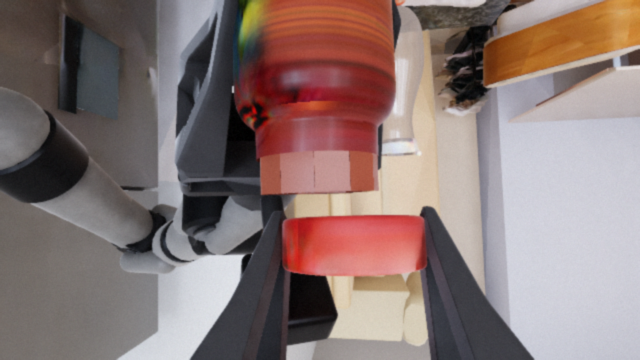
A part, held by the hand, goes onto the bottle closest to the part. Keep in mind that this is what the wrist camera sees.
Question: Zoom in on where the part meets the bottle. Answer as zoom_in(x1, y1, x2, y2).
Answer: zoom_in(230, 10, 580, 360)
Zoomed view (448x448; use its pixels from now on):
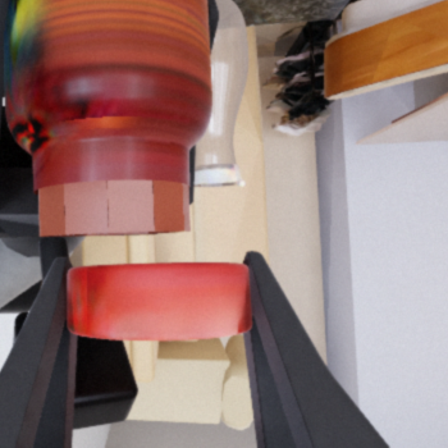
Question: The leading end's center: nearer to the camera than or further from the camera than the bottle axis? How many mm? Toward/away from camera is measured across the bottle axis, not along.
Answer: Can't tell exactly from this view: probably between 22 mm nearer and 7 mm further. I'd look again from closer, or from another side.
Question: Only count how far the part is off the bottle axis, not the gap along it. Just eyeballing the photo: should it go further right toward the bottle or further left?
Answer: It should go further left.
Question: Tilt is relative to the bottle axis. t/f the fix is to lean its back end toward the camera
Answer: false
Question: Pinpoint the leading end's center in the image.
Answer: [156, 265]
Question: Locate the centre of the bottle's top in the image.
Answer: [114, 234]
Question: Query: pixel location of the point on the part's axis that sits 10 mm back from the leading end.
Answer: [157, 304]
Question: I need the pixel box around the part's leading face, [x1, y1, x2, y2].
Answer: [68, 261, 248, 268]
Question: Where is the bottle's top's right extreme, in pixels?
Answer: [189, 232]
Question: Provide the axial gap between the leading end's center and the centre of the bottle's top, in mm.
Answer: 9
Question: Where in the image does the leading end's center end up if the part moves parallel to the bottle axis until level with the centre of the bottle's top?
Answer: [155, 233]
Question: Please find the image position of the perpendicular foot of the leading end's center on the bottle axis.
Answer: [114, 266]
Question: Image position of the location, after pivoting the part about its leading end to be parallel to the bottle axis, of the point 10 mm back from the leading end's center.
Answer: [157, 304]
